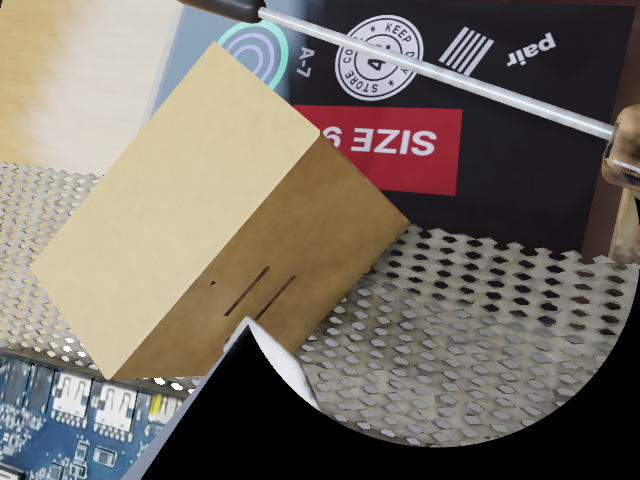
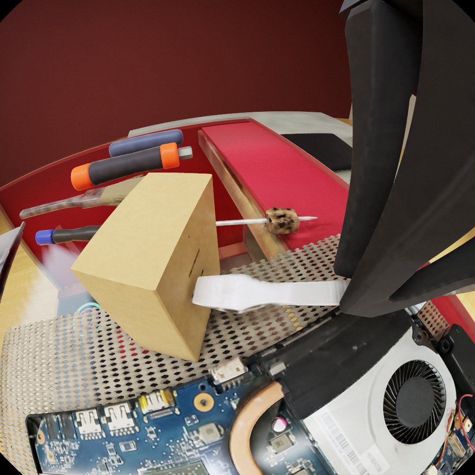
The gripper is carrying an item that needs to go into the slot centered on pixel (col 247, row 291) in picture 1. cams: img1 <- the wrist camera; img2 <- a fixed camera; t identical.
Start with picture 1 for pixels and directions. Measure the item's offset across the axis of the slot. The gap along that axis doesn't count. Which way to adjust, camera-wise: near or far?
Near.
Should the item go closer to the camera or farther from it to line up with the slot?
Closer
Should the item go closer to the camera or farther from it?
Closer
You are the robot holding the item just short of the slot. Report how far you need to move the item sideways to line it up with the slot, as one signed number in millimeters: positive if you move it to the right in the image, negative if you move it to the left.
+7.2 mm
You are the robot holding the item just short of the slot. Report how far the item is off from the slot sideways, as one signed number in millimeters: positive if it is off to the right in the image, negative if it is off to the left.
-7.2 mm
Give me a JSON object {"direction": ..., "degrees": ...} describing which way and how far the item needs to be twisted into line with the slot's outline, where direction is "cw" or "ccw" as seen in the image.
{"direction": "cw", "degrees": 13.6}
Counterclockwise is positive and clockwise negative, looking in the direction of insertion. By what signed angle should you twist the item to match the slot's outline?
-13.6°
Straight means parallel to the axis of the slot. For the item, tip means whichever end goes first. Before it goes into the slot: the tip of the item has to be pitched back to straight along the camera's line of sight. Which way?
Toward the lens
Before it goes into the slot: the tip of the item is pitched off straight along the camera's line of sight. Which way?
Away from the lens
